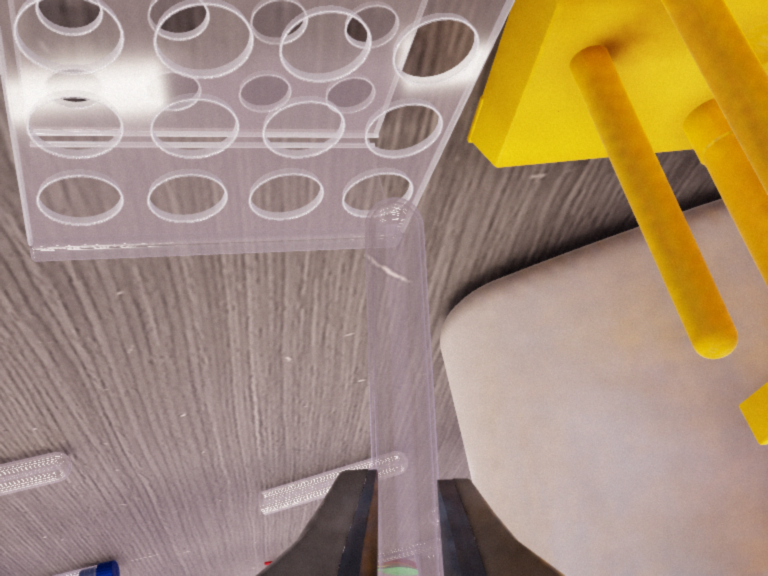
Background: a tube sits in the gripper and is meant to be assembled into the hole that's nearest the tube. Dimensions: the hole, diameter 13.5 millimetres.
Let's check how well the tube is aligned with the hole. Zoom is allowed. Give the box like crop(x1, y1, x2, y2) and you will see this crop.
crop(270, 130, 560, 420)
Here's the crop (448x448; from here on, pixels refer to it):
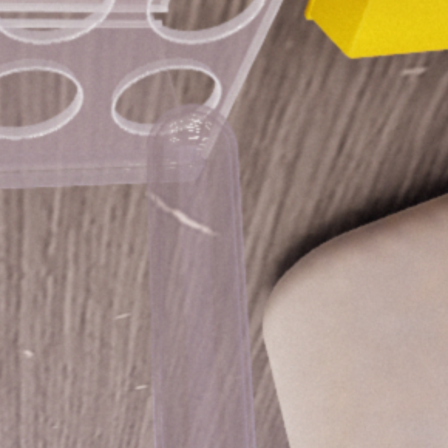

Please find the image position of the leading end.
[190, 107]

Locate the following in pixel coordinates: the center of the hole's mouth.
[167, 102]

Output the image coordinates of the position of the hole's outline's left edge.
[116, 117]

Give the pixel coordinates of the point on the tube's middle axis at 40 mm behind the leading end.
[203, 419]

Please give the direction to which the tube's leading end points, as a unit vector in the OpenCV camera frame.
[-0.04, -0.95, 0.31]

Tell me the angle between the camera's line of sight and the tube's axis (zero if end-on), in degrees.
66°

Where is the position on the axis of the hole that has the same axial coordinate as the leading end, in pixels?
[171, 120]

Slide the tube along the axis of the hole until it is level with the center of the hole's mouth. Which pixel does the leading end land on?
[185, 90]

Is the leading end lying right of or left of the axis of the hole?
Right

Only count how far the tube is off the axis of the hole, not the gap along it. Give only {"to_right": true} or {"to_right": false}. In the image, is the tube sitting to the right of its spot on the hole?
{"to_right": true}

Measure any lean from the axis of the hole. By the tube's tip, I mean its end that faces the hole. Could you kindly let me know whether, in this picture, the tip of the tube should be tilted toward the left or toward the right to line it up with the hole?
The tip should be tilted toward the left.

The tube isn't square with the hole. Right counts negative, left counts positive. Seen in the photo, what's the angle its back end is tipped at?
12°

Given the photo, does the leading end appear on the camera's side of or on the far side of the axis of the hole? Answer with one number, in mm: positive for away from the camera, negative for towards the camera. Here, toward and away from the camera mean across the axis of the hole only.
-2

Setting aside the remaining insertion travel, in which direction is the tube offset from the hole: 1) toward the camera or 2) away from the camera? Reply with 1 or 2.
1

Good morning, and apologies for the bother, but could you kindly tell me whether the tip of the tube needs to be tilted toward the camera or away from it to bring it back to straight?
Away

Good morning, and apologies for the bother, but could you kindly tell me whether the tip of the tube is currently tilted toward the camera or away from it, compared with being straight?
Toward
